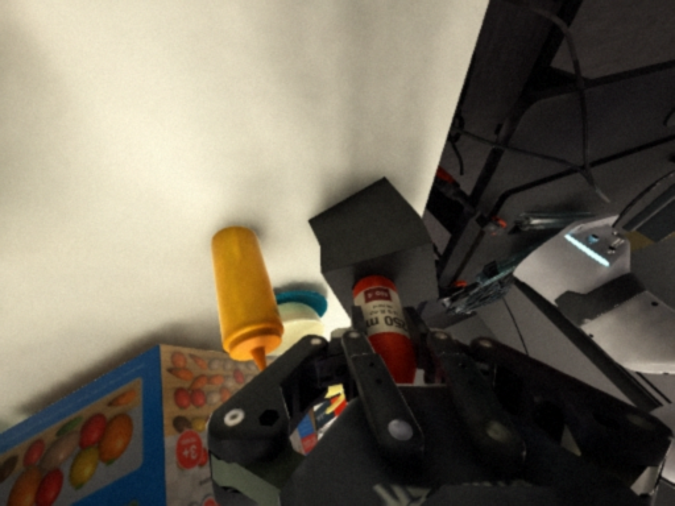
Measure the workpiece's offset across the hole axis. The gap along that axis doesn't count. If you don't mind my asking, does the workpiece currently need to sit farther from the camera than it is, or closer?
farther
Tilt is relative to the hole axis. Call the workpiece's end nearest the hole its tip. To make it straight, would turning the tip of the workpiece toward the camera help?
Yes
